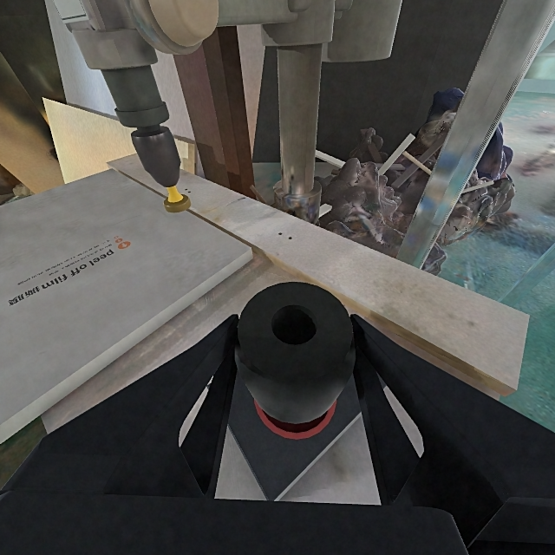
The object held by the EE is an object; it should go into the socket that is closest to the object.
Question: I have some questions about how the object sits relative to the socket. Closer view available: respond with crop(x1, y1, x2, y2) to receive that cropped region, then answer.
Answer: crop(150, 240, 430, 520)
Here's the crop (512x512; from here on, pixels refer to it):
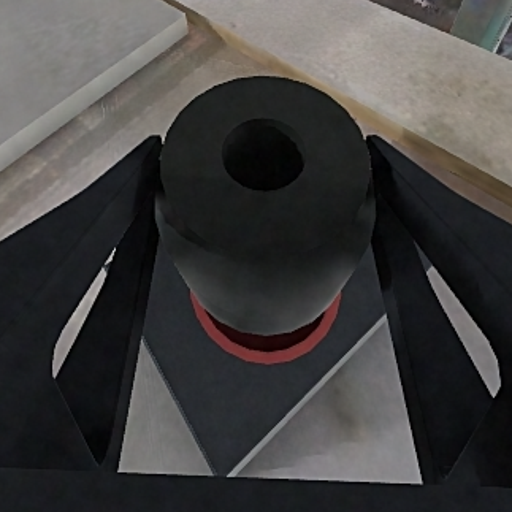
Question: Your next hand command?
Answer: Shift the object 0.7 mm to the right and 9.1 mm away from the viewer. Then slide it straight in.
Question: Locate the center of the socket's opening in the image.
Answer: [264, 274]
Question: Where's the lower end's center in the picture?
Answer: [262, 240]
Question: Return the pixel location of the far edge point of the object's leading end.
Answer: [264, 166]
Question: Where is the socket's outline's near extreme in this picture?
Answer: [263, 352]
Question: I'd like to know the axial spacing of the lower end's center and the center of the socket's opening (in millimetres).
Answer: 55.0
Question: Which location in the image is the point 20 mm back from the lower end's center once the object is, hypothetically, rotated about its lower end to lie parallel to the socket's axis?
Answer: [263, 208]
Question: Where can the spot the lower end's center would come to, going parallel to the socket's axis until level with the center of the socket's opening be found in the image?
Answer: [262, 299]
